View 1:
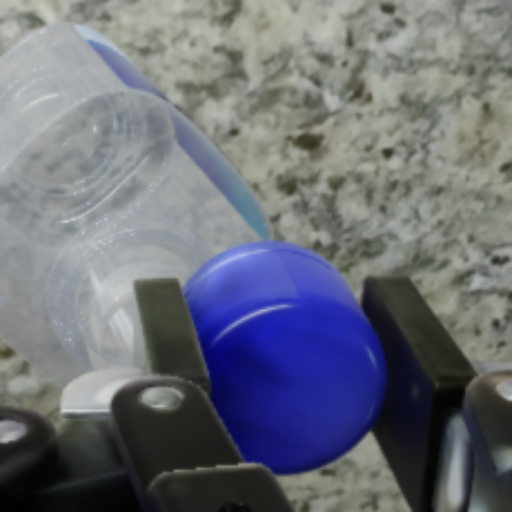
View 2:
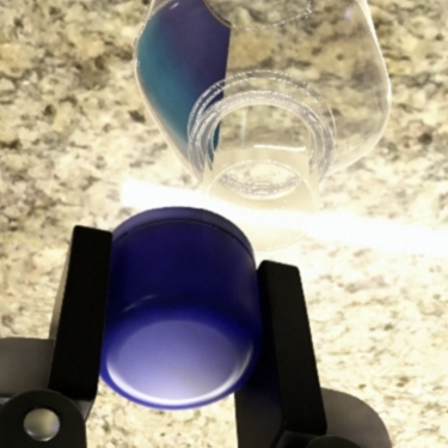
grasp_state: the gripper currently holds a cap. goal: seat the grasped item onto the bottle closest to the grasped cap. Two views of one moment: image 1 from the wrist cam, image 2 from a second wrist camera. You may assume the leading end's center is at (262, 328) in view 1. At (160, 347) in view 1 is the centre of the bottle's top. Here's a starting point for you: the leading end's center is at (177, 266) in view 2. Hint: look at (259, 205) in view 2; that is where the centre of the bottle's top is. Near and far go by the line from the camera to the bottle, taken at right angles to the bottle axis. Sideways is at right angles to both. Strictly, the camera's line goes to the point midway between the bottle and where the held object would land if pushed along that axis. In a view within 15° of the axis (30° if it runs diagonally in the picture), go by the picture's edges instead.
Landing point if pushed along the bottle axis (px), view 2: (184, 218)
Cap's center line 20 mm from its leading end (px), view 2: (176, 346)
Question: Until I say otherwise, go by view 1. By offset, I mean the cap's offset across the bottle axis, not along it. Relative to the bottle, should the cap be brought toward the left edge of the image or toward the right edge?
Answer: It should be brought toward the left edge.
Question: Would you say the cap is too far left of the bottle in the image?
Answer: No
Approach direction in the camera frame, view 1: [-0.14, -0.36, 0.92]
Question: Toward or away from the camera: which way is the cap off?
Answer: Toward the camera
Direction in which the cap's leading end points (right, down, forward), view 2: [-0.05, -0.51, 0.86]
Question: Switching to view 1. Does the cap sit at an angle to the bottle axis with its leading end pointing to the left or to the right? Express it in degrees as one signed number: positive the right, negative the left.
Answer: 5.8
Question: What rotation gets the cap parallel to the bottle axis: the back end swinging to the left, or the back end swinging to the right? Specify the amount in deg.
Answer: Right, 5.8 degrees
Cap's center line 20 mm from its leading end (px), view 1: (285, 384)
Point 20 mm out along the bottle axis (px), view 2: (258, 272)
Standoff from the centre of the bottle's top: 0.0145 m
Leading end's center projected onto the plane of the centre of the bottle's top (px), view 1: (239, 297)
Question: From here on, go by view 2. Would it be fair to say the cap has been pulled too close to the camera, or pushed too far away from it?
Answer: pushed
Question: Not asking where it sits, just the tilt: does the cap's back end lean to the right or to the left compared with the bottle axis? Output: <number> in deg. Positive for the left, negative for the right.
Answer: -6.0
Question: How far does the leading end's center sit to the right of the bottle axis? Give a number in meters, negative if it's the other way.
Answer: -0.0156
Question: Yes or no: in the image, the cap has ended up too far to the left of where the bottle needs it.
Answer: Yes
